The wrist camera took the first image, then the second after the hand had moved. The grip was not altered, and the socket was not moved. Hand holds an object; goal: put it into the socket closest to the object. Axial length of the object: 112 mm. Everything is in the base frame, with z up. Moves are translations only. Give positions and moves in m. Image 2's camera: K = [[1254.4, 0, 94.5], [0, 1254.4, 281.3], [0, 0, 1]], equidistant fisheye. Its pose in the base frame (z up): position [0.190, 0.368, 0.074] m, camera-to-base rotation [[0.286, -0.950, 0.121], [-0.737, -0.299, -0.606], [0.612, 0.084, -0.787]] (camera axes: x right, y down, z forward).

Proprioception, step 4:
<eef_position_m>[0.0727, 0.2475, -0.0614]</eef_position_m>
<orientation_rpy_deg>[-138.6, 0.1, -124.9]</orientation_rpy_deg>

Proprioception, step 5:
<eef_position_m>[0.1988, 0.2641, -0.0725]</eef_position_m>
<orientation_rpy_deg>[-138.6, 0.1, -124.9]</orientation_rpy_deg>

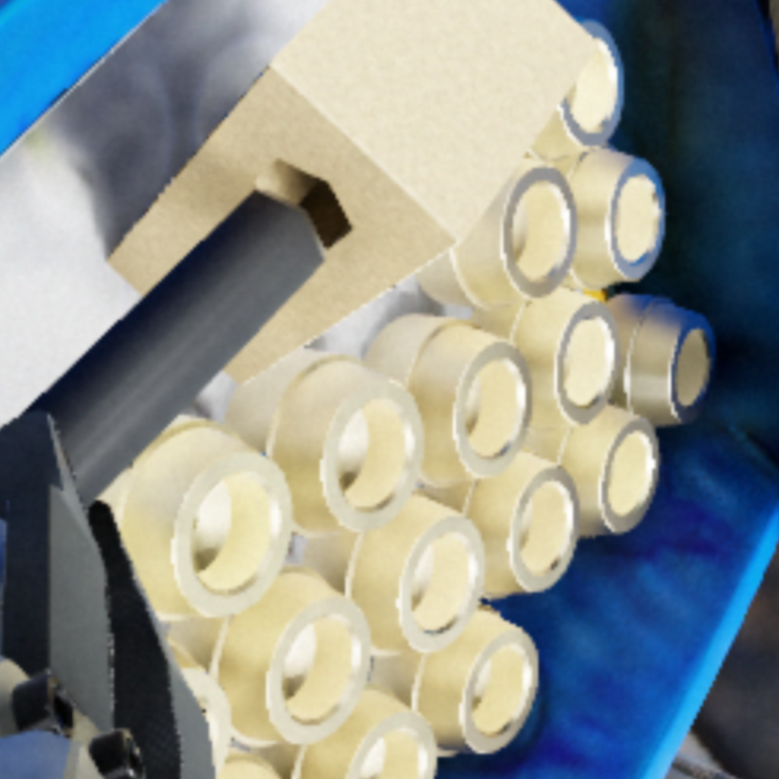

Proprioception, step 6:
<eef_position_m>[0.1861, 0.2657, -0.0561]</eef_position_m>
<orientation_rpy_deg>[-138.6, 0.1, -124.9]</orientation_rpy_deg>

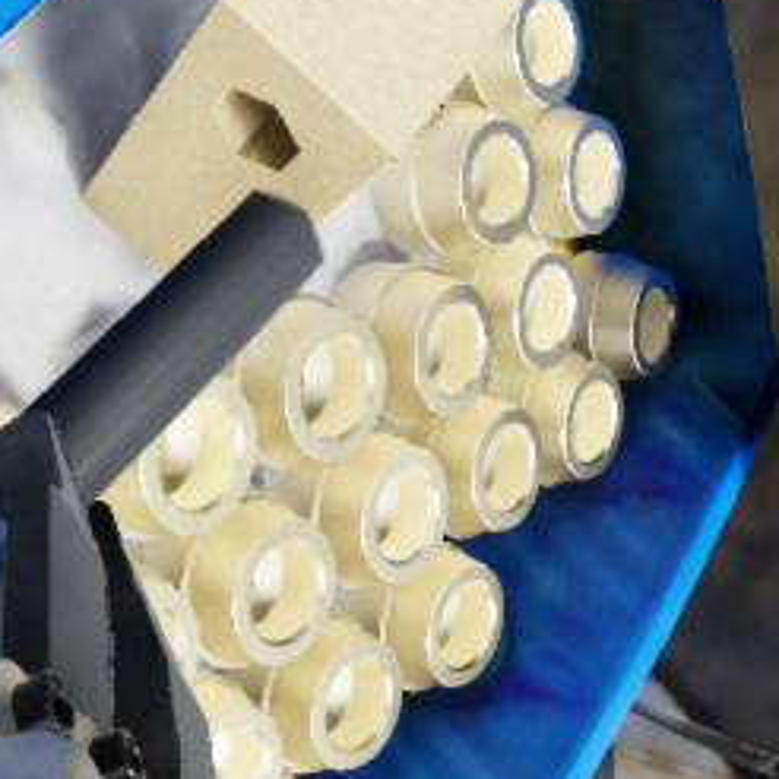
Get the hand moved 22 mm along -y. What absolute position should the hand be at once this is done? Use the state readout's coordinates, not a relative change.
[0.1861, 0.2437, -0.0561]

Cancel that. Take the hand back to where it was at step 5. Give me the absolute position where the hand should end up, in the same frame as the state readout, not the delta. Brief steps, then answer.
Now at [0.1861, 0.2657, -0.0561]
Move by [0.0127, -0.0016, -0.0164]
x: 0.1861 + 0.0127 = 0.1988
y: 0.2657 - 0.0016 = 0.2641
z: -0.0561 - 0.0164 = -0.0725
Answer: [0.1988, 0.2641, -0.0725]
